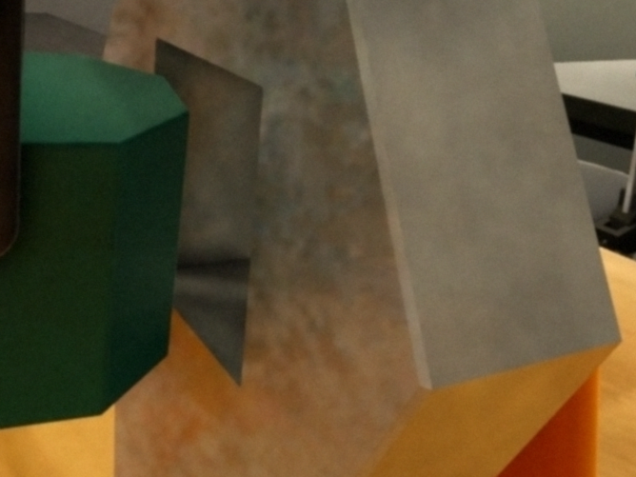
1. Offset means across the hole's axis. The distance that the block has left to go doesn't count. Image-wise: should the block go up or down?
Up
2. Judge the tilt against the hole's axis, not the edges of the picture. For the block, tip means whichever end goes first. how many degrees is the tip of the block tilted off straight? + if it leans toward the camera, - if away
+6°
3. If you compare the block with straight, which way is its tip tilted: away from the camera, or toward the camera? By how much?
Toward the camera, 6 degrees
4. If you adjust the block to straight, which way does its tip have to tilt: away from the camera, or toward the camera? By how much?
Away from the camera, 6 degrees
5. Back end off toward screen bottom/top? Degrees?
Toward screen top, 2°
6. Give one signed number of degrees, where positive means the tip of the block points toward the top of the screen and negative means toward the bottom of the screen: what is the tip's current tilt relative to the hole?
-2
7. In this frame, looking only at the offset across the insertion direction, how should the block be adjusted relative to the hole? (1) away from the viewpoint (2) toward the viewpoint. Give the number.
2
